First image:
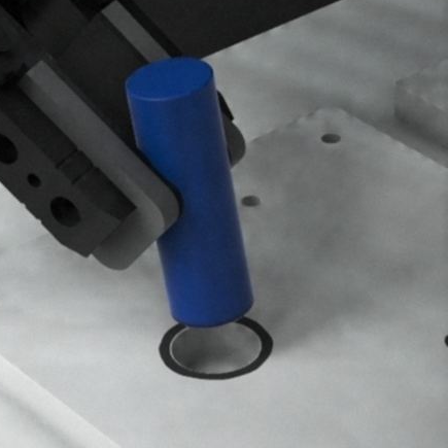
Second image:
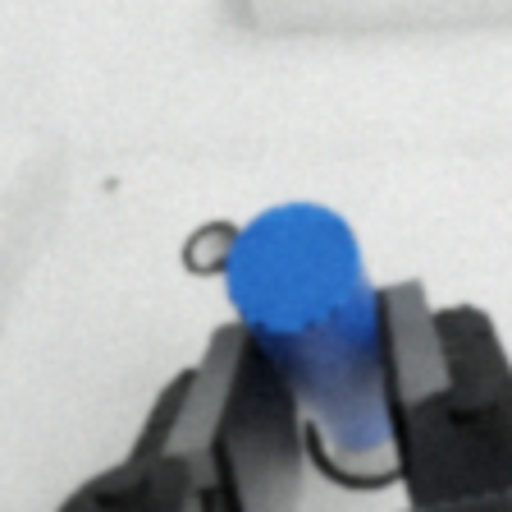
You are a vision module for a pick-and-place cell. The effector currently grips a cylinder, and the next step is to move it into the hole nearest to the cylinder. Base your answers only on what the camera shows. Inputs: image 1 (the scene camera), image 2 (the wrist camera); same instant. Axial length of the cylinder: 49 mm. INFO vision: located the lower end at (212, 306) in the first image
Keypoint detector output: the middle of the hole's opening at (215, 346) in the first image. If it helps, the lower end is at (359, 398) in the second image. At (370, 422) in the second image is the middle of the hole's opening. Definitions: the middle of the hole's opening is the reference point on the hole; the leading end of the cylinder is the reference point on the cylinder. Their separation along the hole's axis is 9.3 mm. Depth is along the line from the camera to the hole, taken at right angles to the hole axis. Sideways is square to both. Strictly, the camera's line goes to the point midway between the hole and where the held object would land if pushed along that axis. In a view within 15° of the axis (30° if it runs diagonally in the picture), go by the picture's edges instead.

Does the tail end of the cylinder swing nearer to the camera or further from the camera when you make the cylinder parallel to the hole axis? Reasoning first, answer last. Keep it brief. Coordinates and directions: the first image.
If it were straight, the cylinder would be seen about 56° from end-on
It's seen about 58° from end-on
Its tail end leans 58 - 56 = 2° further from the camera, so its lower end points nearer to the camera
Final answer: Nearer
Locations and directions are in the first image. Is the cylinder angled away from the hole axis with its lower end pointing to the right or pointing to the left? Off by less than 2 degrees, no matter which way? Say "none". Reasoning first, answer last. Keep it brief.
Lower end at (212, 306)
30 mm back along its center line: (186, 169)
If it were straight, that would be at (207, 170)
The difference has a component of 20.8 px to the left
At about 5.49 px/mm, that's 20.8 / 5.49 = 3.8 mm
Its tail end leans asin(3.8 / 30) = 7° that way, so its lower end points to the right
Final answer: Right
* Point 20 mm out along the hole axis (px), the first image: (212, 258)
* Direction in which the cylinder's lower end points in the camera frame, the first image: [0.19, 0.85, 0.50]
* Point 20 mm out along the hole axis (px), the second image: (342, 366)
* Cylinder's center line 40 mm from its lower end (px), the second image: (307, 294)
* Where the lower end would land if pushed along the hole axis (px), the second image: (371, 423)
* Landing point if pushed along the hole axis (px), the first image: (214, 346)
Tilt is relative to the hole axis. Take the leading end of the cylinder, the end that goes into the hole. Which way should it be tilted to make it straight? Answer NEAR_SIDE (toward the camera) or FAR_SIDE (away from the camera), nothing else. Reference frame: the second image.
NEAR_SIDE
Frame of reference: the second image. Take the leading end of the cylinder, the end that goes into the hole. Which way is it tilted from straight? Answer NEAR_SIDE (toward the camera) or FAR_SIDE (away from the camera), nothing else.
FAR_SIDE
